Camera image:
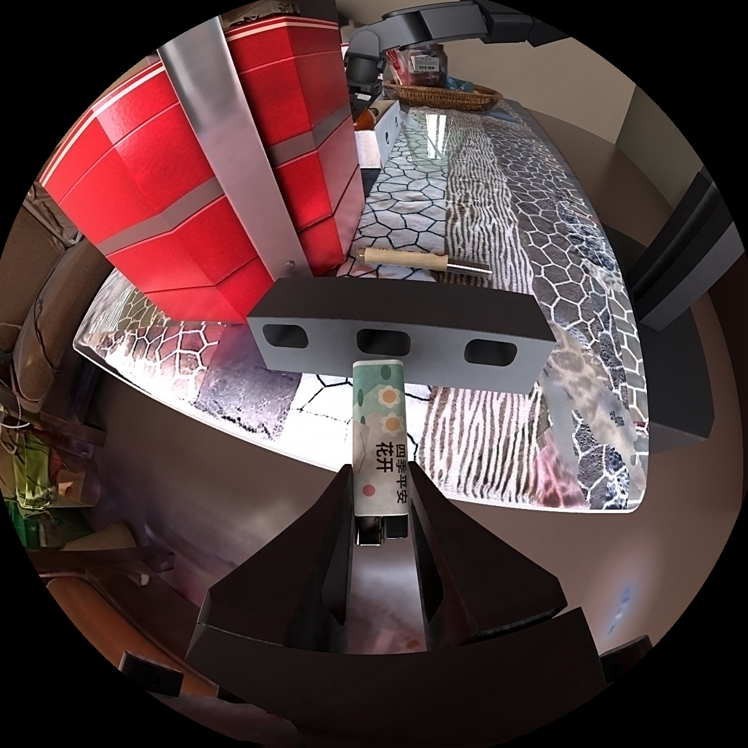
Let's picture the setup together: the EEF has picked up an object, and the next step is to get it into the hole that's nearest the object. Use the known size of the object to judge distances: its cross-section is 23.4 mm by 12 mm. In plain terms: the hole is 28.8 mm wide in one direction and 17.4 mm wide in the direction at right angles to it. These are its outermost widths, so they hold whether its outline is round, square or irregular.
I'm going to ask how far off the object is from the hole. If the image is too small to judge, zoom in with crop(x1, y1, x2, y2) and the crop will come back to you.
crop(220, 250, 520, 550)
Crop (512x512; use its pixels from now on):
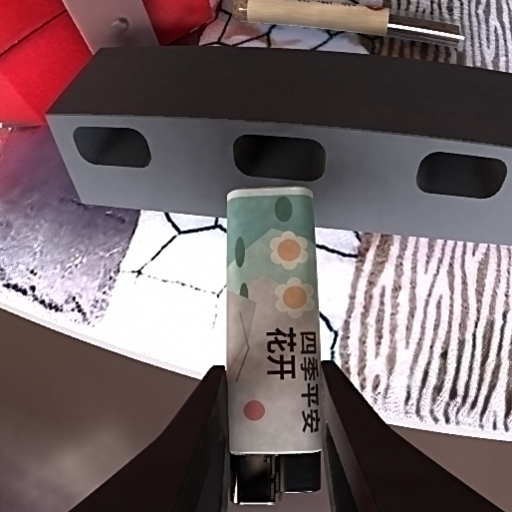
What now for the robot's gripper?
Tilt the object's tail end 13° left and 19° closer to the camera, pivoting on its leading end. Shift the object 2.6 mm farther from the camera. Then push it straight in.
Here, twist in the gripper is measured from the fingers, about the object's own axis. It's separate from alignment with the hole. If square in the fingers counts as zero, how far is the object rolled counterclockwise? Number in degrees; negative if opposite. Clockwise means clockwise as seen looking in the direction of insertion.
1
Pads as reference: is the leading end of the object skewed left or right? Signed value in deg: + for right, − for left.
1
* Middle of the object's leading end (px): (269, 194)
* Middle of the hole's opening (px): (279, 158)
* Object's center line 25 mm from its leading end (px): (272, 284)
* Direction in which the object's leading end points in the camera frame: [-0.02, -0.93, 0.36]
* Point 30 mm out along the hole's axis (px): (262, 233)
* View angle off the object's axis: 67°
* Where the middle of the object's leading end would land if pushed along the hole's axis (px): (279, 152)
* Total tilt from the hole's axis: 23°
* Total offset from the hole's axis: 2.7 mm
